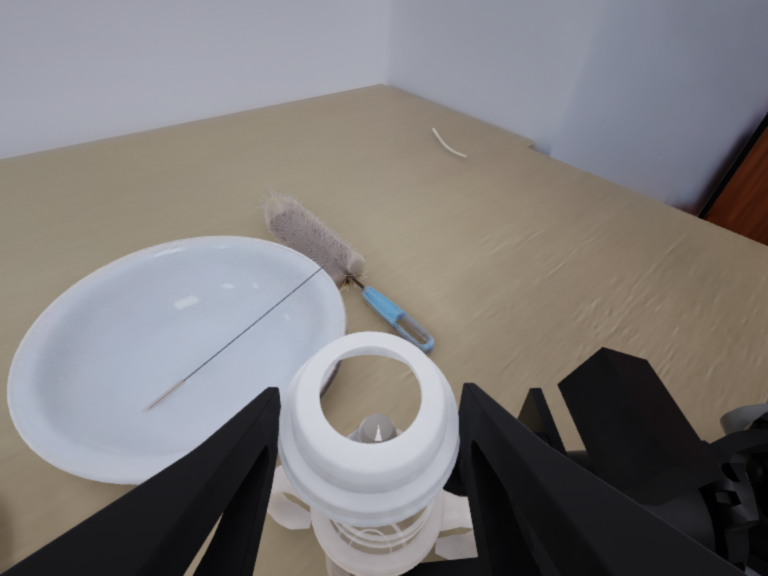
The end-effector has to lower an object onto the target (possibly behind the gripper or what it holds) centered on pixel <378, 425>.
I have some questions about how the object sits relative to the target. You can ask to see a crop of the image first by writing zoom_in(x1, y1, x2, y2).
zoom_in(240, 286, 530, 576)
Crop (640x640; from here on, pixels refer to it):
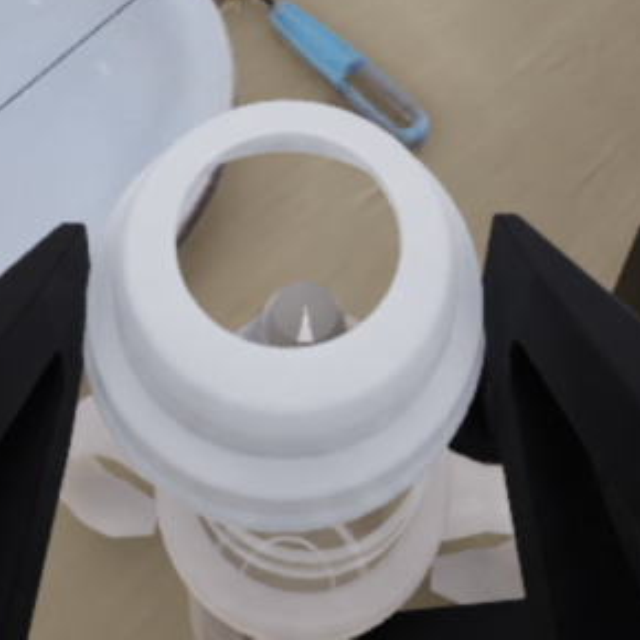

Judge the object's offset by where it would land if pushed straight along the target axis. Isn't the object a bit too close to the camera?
Yes

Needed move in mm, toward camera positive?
-5.9 mm

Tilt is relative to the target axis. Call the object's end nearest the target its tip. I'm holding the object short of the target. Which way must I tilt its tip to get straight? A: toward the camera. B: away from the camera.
A

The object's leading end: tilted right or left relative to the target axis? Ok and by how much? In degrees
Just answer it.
Right, 0.1°

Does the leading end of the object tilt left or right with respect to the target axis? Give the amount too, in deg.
Right, 0.1°

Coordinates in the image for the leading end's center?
(285, 307)

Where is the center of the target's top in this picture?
(306, 307)

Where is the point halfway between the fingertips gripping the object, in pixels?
(288, 255)

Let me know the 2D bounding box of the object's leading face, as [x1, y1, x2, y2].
[85, 136, 480, 534]

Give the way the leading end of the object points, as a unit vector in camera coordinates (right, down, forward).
[-0.05, 0.62, 0.78]

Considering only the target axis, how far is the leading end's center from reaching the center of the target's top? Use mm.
10.4 mm

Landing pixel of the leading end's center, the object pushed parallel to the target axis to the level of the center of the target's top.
(282, 345)

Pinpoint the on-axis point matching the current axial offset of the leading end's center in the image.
(310, 269)
